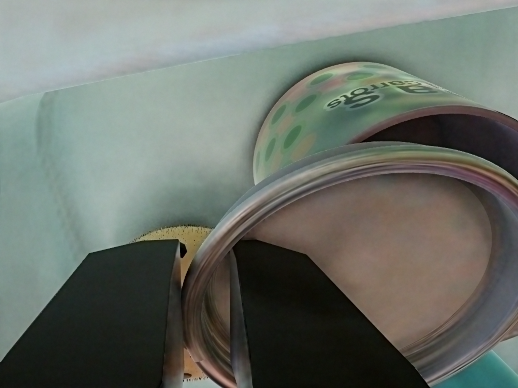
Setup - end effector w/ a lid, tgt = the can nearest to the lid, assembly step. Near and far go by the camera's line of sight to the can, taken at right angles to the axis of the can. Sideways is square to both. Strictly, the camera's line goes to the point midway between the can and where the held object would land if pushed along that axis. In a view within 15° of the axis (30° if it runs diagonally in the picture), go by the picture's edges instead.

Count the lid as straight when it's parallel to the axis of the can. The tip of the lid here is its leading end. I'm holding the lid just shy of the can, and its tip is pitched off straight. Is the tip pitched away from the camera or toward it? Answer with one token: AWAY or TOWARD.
TOWARD
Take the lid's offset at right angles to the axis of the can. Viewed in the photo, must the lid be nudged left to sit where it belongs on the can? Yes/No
No
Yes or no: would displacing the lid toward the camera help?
No
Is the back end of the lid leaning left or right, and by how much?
Left, 6°
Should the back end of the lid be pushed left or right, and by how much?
Right, 6°
